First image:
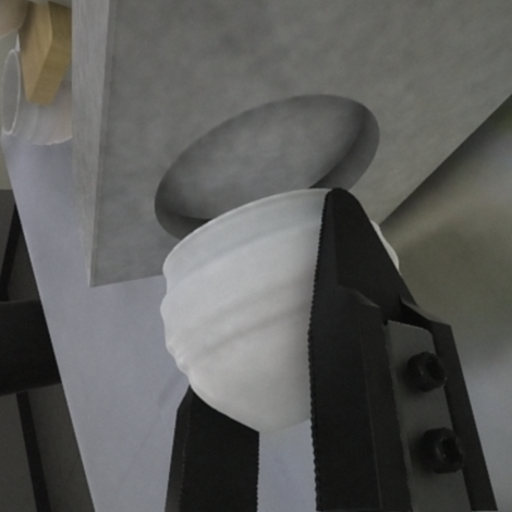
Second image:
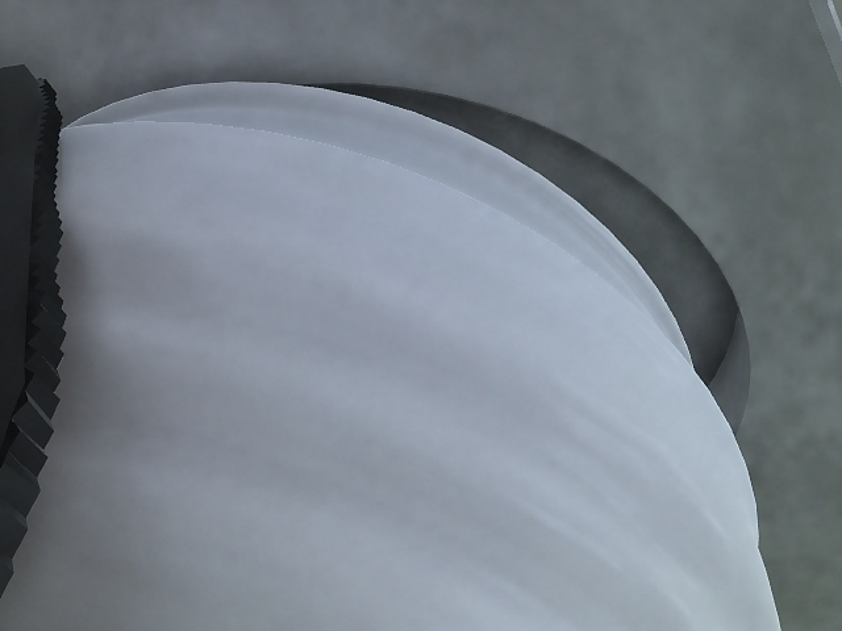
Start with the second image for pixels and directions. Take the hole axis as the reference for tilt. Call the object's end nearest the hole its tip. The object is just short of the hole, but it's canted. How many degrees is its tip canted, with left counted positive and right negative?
-3°
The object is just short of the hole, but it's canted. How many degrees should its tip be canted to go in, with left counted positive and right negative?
+3°
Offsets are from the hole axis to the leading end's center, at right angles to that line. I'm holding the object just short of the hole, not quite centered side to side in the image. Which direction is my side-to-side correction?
Rightward.
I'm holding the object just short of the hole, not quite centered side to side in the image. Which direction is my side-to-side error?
Leftward.
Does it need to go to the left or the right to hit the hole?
right
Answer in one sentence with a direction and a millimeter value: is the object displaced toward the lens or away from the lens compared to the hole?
It is displaced 10.2 mm toward the lens.
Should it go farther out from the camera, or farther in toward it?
Farther out from the camera, 10.2 mm.
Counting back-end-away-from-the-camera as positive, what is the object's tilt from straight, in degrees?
-2 degrees
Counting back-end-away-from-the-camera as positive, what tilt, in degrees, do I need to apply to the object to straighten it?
2 degrees
